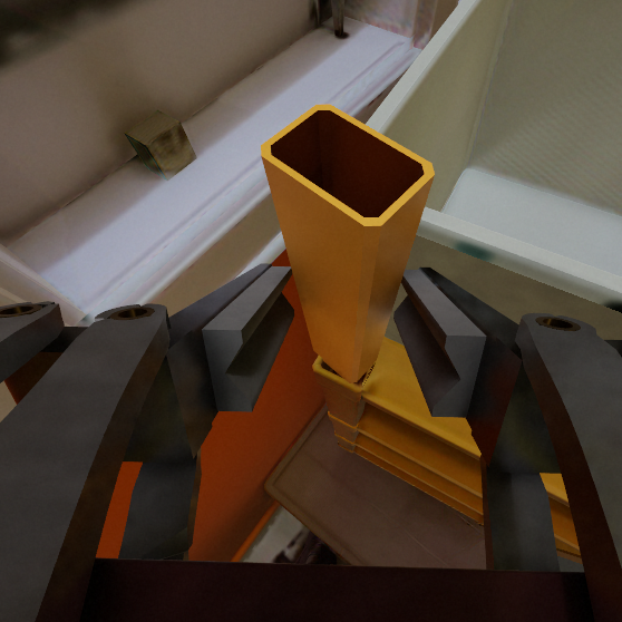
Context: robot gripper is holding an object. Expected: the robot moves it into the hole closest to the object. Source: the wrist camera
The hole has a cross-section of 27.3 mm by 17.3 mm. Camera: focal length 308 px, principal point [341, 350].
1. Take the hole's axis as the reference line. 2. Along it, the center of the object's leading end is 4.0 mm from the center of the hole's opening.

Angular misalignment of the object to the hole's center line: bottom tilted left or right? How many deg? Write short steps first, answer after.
Bottom at [344, 363]
50 mm back along its center line: [344, 331]
If it were straight, that would be at [343, 327]
The difference has a component of 1.0 px right
At about 2.04 px/mm, that's 1.0 / 2.04 = 0.5 mm
Its top leans asin(0.5 / 50) = 1° that way, so its bottom points left
Answer: left, 1 degree

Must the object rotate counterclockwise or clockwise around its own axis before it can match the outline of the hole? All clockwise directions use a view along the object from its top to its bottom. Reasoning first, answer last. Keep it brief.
Across its bottom, its midline runs from [329, 350] to [360, 375]
Matched to the hole, that would run from [326, 354] to [362, 372]
So it's rolled about 13° clockwise
Answer: counterclockwise

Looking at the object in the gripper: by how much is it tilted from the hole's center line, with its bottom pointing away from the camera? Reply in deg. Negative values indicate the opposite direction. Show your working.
Bottom at [344, 363]
50 mm back along its center line: [344, 331]
If it were straight, that would be at [343, 327]
The difference has a component of 3.9 px closer to the camera
At about 1.83 px/mm, that's 3.9 / 1.83 = 2.1 mm
Its top leans asin(2.1 / 50) = 2° that way, so its bottom points farther from the camera
Answer: 2

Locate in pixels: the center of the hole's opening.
[343, 364]

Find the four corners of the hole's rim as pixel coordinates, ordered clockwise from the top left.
[332, 345], [368, 362], [356, 385], [319, 366]

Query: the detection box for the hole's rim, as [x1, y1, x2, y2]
[319, 345, 368, 385]

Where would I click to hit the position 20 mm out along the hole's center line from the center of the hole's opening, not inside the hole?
[343, 353]

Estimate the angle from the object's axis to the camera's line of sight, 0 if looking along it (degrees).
18 degrees

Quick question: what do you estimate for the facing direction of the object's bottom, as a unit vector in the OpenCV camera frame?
[0.01, 0.35, 0.94]

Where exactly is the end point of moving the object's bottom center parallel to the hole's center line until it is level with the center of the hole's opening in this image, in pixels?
[344, 365]

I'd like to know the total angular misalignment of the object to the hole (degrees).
3 degrees

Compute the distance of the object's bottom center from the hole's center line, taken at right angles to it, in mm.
0.6 mm
